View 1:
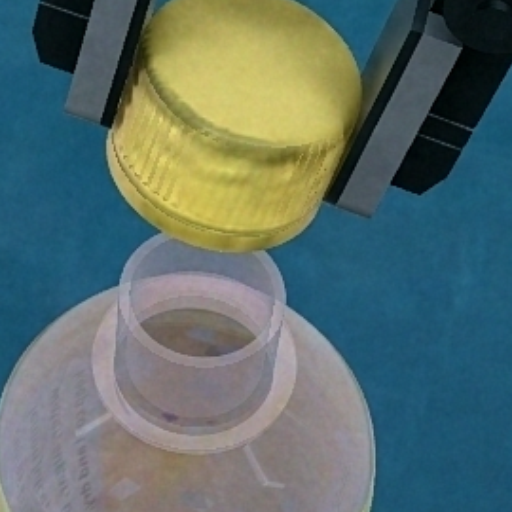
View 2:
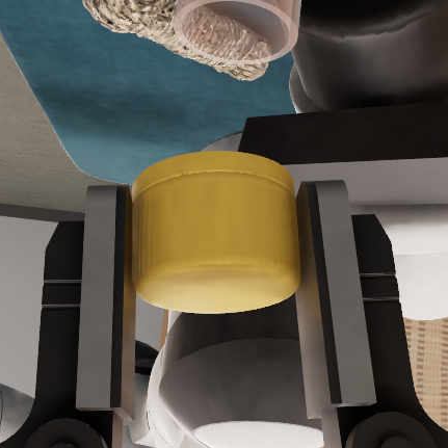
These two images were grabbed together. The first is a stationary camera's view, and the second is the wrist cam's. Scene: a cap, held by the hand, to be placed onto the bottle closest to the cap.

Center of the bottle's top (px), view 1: [202, 294]
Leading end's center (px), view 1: [216, 163]
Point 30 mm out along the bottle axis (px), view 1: [218, 180]
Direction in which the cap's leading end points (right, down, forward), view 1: [-0.22, 0.58, 0.78]
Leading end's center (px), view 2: [213, 190]
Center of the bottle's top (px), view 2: [235, 33]
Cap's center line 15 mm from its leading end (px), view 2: [215, 265]
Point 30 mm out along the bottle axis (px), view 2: [218, 172]
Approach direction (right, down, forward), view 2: [0.13, -0.96, 0.26]
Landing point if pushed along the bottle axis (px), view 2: [232, 33]
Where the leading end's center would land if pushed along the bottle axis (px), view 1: [198, 292]
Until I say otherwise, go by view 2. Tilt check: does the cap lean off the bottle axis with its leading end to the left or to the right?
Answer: Left
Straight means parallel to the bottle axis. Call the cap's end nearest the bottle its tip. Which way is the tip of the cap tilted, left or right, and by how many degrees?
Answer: Left, 8 degrees
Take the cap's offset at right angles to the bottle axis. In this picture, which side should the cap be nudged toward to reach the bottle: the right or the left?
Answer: It should be nudged toward the right.
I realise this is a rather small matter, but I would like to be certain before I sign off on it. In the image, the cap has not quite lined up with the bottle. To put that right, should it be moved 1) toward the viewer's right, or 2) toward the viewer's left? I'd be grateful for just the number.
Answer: 1
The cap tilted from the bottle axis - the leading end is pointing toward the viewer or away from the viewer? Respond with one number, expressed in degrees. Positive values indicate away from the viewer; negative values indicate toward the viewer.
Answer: +8
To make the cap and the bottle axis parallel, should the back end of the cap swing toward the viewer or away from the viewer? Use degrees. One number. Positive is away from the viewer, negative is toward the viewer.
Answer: +8
